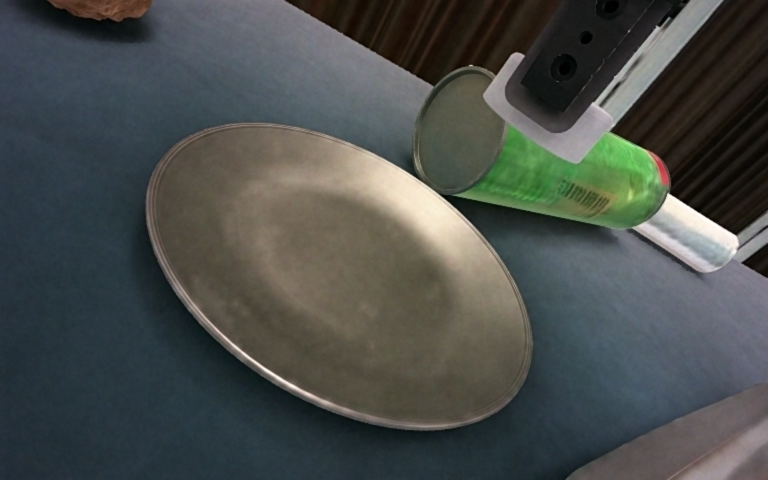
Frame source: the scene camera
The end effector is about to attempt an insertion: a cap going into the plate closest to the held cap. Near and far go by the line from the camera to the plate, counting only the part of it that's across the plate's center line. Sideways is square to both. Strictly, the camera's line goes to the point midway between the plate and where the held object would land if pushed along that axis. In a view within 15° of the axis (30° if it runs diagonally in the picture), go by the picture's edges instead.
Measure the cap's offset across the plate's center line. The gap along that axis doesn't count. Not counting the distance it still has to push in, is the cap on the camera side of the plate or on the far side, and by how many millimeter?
On the far side, 34 mm.
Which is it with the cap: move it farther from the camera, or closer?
Move it closer to the camera, 34 mm.
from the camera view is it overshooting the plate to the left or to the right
to the right
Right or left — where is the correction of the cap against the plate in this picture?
Left
